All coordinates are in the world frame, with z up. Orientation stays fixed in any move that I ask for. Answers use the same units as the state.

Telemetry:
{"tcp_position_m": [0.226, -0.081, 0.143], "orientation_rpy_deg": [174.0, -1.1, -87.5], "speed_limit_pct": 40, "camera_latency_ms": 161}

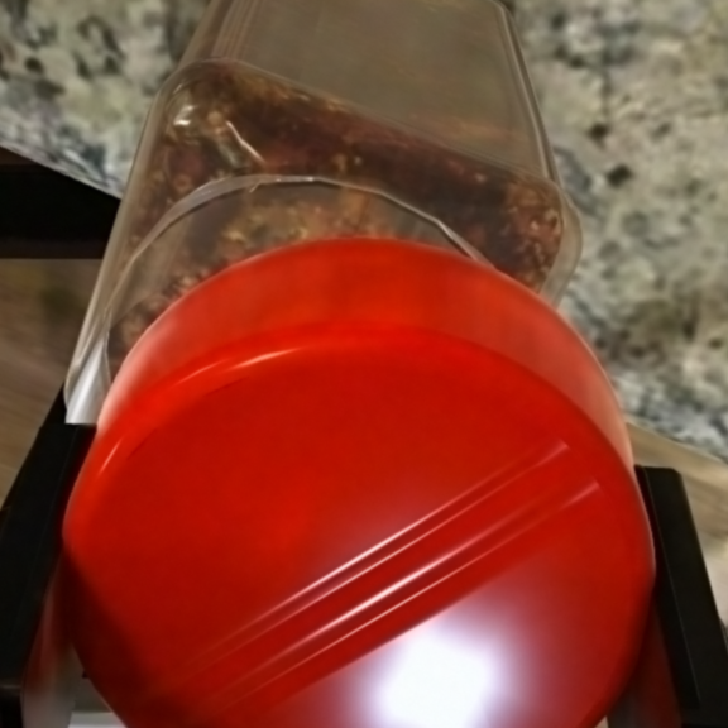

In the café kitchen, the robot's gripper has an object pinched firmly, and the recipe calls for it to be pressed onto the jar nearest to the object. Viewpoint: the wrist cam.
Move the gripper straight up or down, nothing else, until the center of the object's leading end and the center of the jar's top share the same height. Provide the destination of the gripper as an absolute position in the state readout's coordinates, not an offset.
[0.226, -0.081, 0.141]

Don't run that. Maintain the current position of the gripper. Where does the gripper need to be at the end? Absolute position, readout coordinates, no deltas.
[0.226, -0.081, 0.143]
